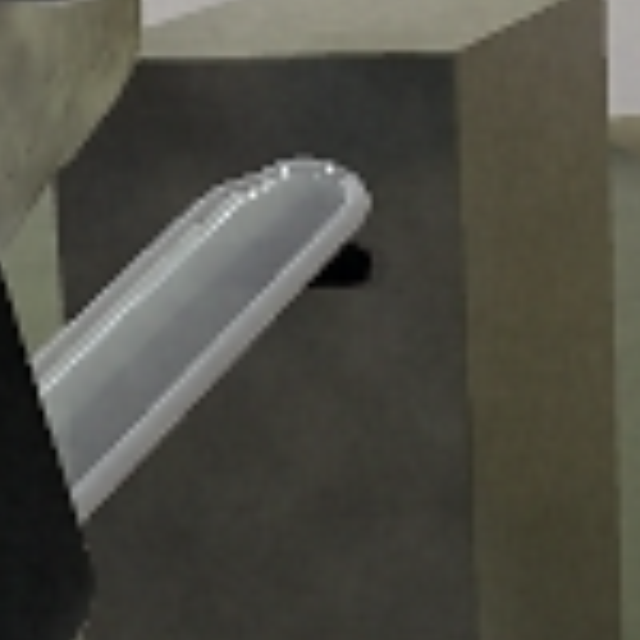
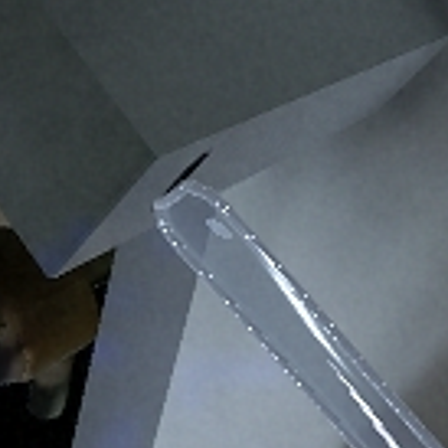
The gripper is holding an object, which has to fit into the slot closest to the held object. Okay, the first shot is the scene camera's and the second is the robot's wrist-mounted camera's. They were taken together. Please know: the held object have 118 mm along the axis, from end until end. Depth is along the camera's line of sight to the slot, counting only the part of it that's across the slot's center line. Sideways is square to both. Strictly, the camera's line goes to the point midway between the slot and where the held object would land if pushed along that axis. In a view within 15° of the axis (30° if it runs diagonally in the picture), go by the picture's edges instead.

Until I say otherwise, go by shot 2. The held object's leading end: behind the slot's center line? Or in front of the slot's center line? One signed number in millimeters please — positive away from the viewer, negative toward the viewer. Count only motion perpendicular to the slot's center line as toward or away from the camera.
-5.9

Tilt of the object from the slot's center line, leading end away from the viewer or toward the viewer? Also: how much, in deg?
toward, 19°

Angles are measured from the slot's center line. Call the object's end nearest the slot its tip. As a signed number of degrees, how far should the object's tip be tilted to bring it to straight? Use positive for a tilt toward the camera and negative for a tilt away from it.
-19°

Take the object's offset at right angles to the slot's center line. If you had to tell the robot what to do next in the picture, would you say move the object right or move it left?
I'd say move it right.

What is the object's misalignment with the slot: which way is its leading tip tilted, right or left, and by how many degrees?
Left, 4 degrees
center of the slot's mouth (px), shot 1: (278, 261)
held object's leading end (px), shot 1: (312, 171)
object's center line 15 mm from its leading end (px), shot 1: (197, 289)
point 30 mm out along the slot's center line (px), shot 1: (104, 367)
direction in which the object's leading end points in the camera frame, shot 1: [0.47, -0.49, 0.73]
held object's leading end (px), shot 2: (167, 192)
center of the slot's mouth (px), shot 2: (179, 181)
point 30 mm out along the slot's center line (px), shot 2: (332, 381)
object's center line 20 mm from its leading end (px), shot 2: (279, 316)
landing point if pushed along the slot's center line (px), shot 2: (160, 182)
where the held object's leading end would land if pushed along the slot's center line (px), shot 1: (319, 167)

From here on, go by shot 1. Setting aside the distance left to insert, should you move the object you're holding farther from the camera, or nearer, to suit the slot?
Farther

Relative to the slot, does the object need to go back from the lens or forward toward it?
Back from the lens, 5.0 mm.

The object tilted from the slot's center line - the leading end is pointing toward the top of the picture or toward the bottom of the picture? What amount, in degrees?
up, 10°
